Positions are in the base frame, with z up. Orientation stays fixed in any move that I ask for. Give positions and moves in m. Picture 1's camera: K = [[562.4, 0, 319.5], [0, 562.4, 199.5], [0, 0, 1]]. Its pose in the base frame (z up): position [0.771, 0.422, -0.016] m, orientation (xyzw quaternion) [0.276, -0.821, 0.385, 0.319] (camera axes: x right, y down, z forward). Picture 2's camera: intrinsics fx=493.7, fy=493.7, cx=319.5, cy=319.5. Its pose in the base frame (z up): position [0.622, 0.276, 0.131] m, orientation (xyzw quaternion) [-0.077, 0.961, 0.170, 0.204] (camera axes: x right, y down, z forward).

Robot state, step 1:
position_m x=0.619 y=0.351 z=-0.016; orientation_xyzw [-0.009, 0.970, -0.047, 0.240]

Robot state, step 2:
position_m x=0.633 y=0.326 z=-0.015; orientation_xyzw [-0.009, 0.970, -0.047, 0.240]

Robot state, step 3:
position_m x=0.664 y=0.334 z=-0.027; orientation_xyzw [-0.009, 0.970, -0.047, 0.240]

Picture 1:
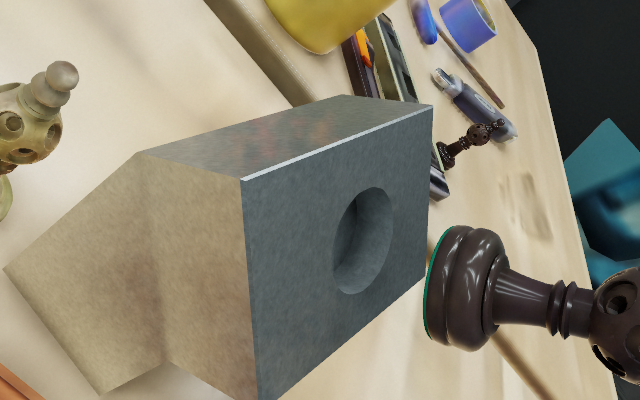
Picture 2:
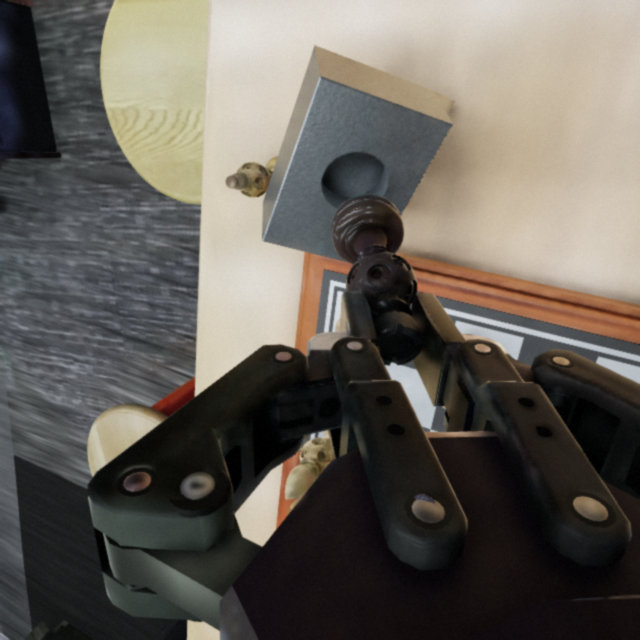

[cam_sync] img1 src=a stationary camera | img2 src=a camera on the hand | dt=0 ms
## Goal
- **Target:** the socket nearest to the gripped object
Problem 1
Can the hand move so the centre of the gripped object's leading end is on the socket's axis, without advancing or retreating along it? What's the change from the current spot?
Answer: x=0.001 y=-0.004 z=0.003

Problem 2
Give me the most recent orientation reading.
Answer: [-0.009, 0.970, -0.047, 0.240]
